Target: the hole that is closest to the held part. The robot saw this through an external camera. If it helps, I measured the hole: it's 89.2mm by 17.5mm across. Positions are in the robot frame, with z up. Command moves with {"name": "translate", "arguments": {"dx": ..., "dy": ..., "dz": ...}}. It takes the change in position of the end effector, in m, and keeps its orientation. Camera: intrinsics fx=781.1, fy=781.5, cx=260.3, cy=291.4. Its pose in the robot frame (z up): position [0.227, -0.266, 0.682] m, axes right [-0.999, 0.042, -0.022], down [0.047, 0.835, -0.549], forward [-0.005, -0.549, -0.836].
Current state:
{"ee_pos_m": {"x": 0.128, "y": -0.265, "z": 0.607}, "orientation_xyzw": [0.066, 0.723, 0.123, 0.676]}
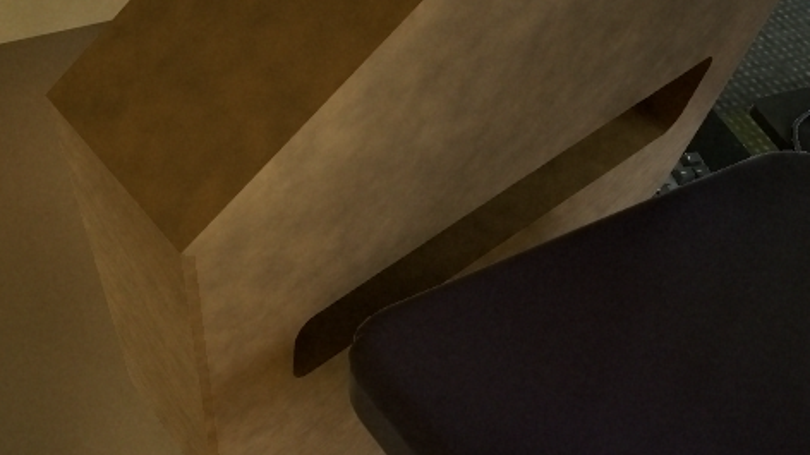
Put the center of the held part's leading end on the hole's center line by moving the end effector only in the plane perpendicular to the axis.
{"name": "translate", "arguments": {"dx": -0.001, "dy": -0.001, "dz": -0.002}}
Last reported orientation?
[0.066, 0.723, 0.123, 0.676]
